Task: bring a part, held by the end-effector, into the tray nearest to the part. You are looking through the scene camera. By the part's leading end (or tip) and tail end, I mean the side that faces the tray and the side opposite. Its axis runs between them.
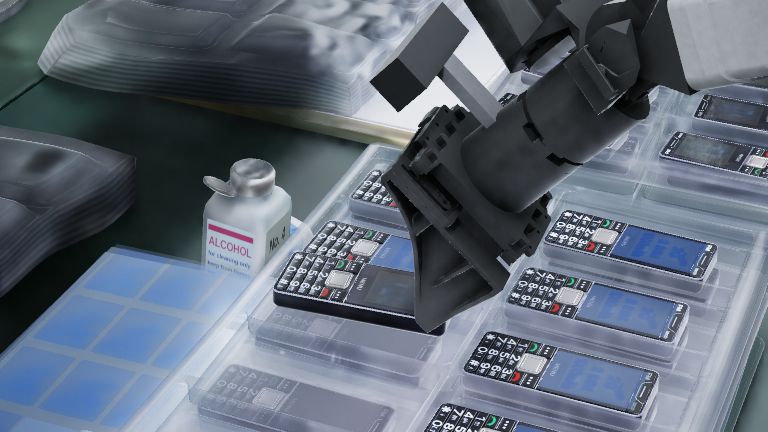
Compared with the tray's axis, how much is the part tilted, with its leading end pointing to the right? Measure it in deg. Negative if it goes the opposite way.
0

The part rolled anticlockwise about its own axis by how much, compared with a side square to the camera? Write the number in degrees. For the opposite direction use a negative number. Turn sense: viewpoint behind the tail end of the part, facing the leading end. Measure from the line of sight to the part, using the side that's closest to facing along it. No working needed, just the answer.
-15

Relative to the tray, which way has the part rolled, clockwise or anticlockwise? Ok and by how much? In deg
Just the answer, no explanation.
Anticlockwise, 6 deg

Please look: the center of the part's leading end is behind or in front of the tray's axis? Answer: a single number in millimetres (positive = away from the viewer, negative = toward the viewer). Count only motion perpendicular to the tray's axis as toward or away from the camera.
0.4

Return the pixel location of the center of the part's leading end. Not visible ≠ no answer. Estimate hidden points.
(366, 303)

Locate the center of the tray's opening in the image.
(365, 307)

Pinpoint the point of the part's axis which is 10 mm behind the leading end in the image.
(367, 290)

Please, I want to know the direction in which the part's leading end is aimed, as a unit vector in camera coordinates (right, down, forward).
[-0.04, 0.85, 0.52]

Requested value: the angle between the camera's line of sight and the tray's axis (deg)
56 deg

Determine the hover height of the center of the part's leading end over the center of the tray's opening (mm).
3.4 mm

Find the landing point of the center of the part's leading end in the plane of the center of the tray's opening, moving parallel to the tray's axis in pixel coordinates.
(366, 307)

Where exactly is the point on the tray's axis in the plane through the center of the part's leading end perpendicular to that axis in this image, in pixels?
(365, 303)
